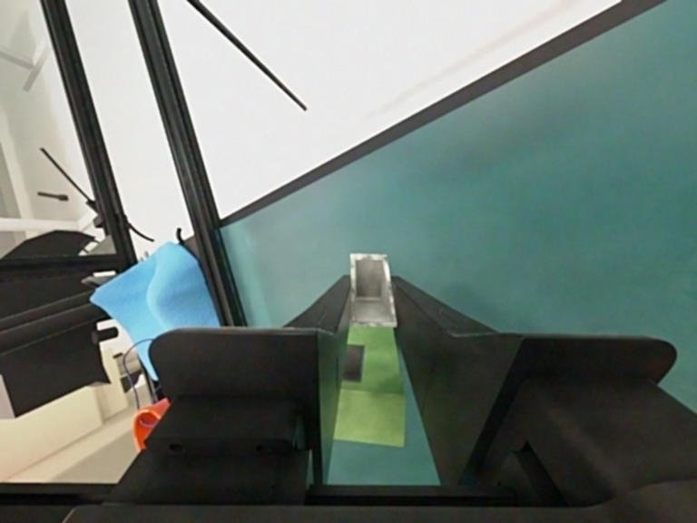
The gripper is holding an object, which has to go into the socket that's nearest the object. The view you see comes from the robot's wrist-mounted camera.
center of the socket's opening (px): (343, 359)
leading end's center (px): (369, 314)
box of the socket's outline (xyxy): [317, 344, 363, 380]
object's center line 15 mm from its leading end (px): (370, 283)
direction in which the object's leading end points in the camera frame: [-0.01, 0.99, 0.13]
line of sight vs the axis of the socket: 60.4 degrees
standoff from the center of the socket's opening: 27.3 mm
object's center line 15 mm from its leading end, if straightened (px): (370, 283)
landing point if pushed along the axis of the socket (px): (369, 368)
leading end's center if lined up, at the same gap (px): (343, 309)
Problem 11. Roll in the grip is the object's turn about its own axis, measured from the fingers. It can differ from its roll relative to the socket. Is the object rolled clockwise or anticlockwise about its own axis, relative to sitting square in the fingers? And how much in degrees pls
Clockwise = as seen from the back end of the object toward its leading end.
anticlockwise, 0.3 degrees
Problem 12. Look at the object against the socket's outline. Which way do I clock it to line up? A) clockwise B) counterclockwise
A
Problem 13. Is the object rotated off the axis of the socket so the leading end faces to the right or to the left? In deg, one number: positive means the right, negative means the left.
-0.4
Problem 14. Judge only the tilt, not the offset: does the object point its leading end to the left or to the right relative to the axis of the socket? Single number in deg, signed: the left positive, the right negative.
0.4
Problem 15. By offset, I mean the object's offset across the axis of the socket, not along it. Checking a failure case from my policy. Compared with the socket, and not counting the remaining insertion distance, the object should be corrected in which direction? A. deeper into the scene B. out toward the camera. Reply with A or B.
A
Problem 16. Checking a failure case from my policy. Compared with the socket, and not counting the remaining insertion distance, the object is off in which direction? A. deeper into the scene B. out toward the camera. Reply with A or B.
B
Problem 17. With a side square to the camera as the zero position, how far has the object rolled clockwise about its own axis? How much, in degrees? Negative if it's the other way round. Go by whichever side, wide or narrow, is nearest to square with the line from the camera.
-6.9
